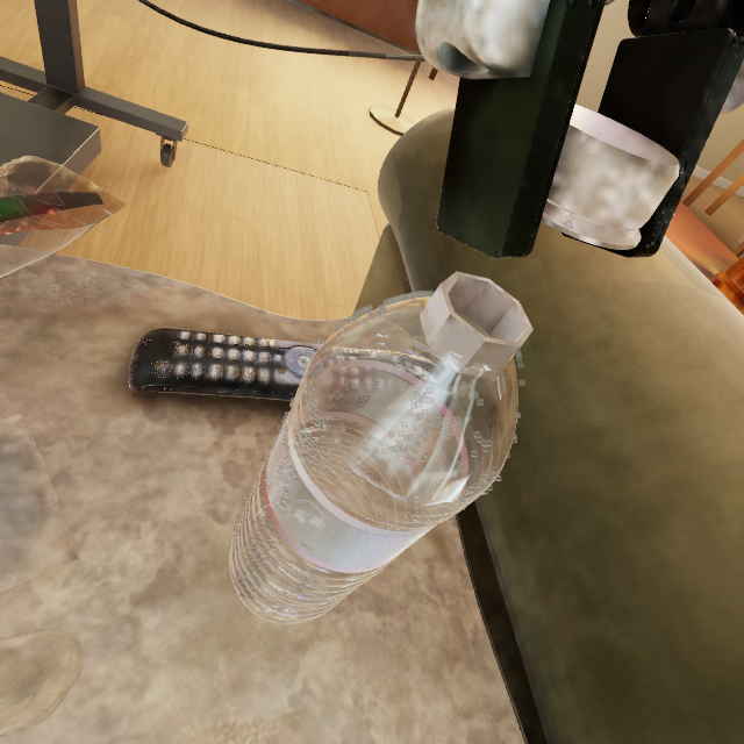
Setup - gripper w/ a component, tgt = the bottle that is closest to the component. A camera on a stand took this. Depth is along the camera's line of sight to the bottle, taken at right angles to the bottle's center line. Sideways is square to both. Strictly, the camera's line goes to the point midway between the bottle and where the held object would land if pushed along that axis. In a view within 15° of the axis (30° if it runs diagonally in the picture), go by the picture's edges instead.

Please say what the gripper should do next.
Tilt the component's top 6° right, pivoting on its bottom. Move the component 0.7 mm toward the camera. Then guide it straight on.
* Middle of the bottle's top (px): (486, 307)
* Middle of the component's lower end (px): (564, 206)
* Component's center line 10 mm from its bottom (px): (596, 154)
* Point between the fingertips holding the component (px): (546, 244)
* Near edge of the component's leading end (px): (547, 227)
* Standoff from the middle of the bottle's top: 27.1 mm
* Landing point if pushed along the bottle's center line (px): (487, 306)
